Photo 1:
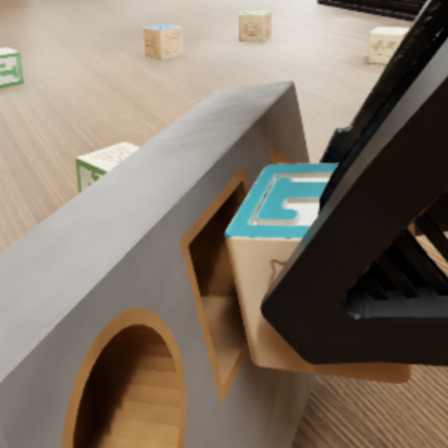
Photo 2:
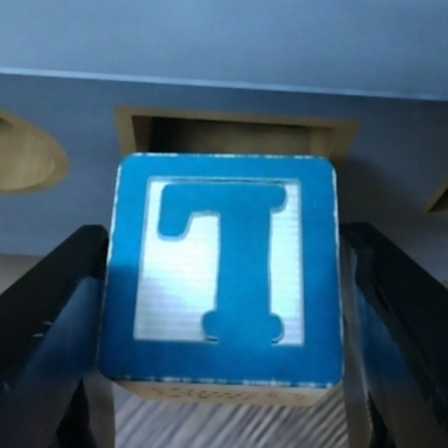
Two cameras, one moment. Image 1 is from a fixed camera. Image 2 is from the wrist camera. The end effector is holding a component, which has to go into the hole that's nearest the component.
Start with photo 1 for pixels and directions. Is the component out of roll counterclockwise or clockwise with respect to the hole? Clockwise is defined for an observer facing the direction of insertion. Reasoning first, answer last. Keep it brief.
Across its leading end, its midline runs from (244, 196) to (268, 317)
Matched to the hole, that would run from (246, 193) to (267, 320)
So it's rolled about 5° counterclockwise
Final answer: Counterclockwise
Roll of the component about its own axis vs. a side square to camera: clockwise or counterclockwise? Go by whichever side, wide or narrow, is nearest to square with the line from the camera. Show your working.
Across its leading end, its midline runs from (244, 196) to (268, 317)
Square to the camera, that would run from (258, 188) to (255, 333)
So it's rolled about 35° counterclockwise
Final answer: Counterclockwise
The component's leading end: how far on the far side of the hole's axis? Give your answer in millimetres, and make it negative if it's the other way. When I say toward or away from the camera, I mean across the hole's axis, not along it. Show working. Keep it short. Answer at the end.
Photo 1: leading end at (257, 259), hole at (233, 275)
Photo 2: leading end at (228, 191), hole at (230, 168)
Let g be the gap along the axis, d the offset away from photo 1's camera, and s the offset downward in photo 1
s ≈ -3.5 mm
In photo 1 it looks 5.0 mm out along the axis: 0.92 g + 0.39 d + 0.01 s = 5.0
In photo 2 it looks -0.1 mm across the axis (right is positive): 0.85 d - 0.53 s = -0.1
Solving: g = 6.4 mm, d = -2.3 mm
Final answer: -2.3
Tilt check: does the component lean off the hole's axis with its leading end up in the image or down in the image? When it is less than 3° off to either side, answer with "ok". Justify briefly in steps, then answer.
Leading end at (257, 259)
10 mm back along its center line: (304, 261)
If it were straight, that would be at (303, 259)
The difference has a component of 2.2 px down in the image
At about 5.04 px/mm, that's 2.2 / 5.04 = 0.4 mm
Its rear end leans asin(0.4 / 10) = 2° that way, so its leading end points up in the image
Final answer: ok
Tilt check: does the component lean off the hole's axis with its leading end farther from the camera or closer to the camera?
Closer
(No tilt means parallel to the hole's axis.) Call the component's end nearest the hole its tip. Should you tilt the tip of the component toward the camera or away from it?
away
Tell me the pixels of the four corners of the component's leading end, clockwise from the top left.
(264, 164), (285, 277), (248, 365), (220, 236)
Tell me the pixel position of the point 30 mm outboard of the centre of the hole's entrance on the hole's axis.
(375, 277)
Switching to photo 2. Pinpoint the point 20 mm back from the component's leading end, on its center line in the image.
(224, 319)
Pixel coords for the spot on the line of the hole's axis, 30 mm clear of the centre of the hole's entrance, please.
(222, 348)
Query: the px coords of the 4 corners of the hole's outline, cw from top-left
(131, 114), (341, 127), (308, 209), (143, 199)
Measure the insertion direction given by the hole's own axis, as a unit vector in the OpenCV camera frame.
[0.05, -0.85, 0.52]
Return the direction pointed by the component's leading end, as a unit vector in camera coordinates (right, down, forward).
[0.04, -0.88, 0.47]
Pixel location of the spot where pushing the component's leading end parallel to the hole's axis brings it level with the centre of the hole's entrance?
(230, 156)
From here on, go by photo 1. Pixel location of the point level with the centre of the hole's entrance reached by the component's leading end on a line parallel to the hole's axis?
(229, 259)
